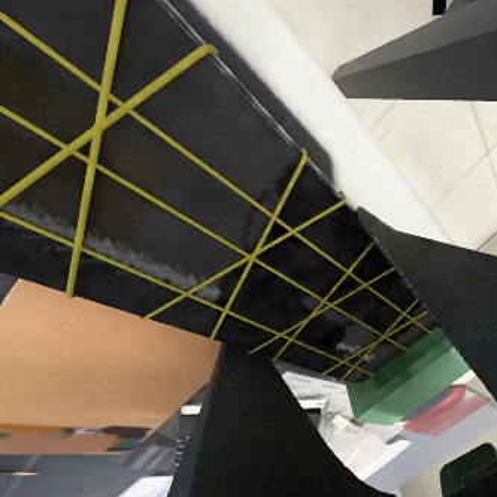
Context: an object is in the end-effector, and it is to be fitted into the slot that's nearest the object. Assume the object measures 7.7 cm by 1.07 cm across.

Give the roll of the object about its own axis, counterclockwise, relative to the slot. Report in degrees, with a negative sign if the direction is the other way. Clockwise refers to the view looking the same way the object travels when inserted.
-1
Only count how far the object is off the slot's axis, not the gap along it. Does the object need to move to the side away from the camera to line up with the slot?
No
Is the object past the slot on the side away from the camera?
Yes
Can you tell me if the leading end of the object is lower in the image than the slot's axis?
Yes
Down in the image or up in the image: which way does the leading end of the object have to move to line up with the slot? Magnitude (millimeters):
5 mm up
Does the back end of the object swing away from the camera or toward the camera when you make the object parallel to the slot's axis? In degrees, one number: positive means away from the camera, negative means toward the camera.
0
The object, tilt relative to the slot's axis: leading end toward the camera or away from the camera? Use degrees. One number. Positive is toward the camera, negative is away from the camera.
0
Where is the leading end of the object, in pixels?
(401, 349)
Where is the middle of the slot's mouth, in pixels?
(417, 350)
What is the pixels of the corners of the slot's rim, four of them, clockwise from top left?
(371, 376), (460, 307), (471, 319), (376, 391)
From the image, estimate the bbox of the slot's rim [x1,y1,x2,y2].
[371, 307, 471, 391]
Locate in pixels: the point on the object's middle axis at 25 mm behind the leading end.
(378, 335)
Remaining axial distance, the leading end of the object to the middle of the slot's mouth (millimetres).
8 mm
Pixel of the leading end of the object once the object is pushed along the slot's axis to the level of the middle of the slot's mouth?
(406, 352)
